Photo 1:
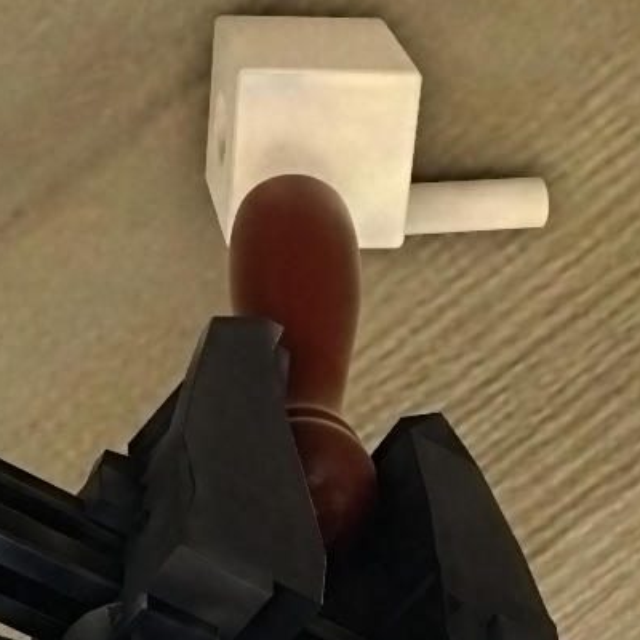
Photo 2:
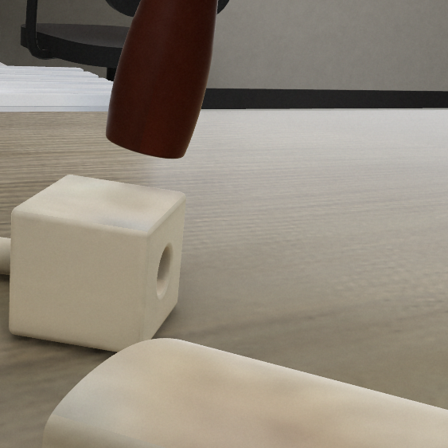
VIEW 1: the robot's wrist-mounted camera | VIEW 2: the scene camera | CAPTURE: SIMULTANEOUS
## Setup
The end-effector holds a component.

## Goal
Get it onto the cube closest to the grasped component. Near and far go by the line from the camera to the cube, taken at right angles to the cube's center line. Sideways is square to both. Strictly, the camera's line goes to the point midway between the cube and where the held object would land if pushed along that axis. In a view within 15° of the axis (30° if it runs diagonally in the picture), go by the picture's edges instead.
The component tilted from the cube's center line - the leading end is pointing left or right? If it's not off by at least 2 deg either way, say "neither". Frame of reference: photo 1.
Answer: Right
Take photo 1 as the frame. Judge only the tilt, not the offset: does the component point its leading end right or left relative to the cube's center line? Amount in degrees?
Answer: Right, 10 deg
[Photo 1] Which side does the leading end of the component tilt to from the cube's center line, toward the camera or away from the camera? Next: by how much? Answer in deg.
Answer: 0 deg
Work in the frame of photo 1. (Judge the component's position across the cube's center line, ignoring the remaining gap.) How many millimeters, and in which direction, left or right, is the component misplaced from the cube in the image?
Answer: 8 mm, left
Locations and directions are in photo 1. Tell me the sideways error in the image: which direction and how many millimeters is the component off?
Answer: Left, 8 mm
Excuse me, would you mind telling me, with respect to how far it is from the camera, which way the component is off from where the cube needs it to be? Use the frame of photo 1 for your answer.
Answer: Too far from the camera
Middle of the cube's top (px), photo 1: [324, 165]
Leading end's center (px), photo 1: [292, 222]
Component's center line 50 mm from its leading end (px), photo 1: [299, 424]
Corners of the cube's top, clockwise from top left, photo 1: [239, 73], [424, 76], [404, 251], [226, 252]
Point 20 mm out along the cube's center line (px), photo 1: [350, 221]
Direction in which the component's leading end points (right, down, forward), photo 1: [-0.03, -0.48, 0.87]
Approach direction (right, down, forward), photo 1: [-0.19, -0.42, 0.89]
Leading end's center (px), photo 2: [144, 147]
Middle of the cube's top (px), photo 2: [105, 198]
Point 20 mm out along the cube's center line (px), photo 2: [110, 106]
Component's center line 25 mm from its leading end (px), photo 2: [173, 33]
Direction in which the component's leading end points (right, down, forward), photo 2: [-0.28, 0.93, 0.22]
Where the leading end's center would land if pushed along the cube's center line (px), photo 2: [141, 197]
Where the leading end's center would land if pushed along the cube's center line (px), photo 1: [280, 190]
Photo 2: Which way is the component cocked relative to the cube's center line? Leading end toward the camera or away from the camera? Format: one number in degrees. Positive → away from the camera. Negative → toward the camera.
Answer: -2
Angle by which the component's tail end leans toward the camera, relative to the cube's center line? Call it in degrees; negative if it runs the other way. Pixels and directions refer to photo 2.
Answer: -2
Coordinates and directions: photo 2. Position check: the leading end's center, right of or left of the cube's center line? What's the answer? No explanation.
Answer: Right
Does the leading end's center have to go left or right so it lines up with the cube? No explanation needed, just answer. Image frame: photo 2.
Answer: Left
